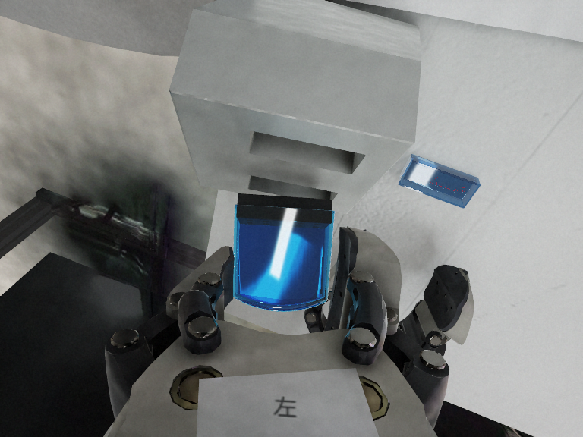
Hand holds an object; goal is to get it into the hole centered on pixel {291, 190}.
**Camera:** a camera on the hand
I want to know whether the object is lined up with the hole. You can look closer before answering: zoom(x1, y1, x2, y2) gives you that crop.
zoom(170, 110, 430, 370)
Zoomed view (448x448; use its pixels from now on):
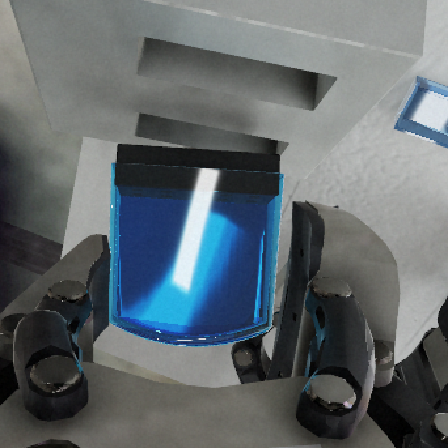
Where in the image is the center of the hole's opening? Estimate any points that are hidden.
(209, 139)
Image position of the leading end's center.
(197, 154)
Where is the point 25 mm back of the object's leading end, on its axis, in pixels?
(193, 237)
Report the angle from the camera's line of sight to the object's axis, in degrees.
76
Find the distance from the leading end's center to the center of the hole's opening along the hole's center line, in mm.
13.2
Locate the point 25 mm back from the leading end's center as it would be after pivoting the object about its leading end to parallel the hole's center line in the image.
(183, 235)
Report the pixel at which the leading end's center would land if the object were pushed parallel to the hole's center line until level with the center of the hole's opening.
(205, 113)
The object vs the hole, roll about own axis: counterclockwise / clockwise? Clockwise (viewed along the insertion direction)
counterclockwise
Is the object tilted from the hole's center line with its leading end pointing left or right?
left
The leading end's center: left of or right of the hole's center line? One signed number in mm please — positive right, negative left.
-2.7
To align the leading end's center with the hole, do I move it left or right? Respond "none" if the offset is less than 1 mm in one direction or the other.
right
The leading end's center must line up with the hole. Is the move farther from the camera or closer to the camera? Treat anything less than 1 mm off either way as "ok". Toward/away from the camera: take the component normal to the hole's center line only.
farther
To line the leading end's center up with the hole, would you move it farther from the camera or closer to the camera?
farther
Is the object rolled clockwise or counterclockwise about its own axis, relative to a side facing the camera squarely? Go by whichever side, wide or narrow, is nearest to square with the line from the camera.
clockwise
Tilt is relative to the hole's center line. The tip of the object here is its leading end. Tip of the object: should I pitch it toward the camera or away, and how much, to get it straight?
Away, 5°
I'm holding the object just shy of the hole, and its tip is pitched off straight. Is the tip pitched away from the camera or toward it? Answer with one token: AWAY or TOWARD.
TOWARD
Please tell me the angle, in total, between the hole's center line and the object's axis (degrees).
9
